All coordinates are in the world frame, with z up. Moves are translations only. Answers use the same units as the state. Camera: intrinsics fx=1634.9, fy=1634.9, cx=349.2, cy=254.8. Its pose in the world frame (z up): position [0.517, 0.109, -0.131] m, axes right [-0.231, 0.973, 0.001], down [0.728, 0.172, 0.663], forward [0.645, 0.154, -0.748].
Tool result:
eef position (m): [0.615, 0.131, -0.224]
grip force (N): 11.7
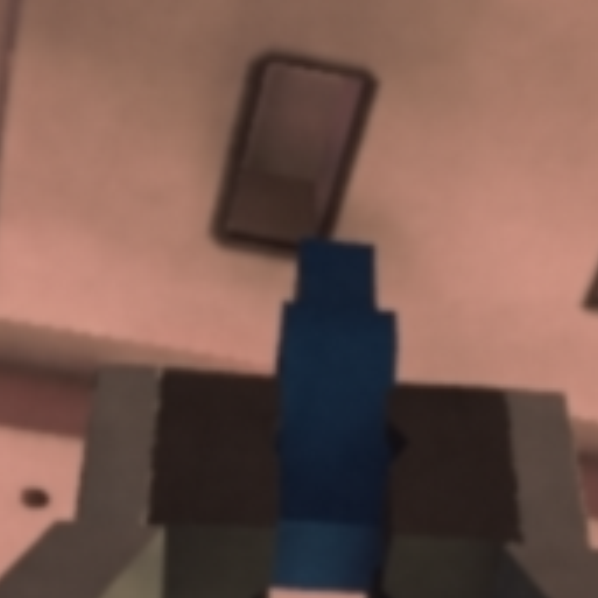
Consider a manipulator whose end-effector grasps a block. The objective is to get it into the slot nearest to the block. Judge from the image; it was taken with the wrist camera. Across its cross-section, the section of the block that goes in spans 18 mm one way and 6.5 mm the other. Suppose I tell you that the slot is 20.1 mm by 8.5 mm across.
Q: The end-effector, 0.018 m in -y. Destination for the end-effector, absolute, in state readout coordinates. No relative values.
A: [0.615, 0.113, -0.224]
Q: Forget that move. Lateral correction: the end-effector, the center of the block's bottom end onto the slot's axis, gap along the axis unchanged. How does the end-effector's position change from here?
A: [-0.009, -0.005, 0.000]
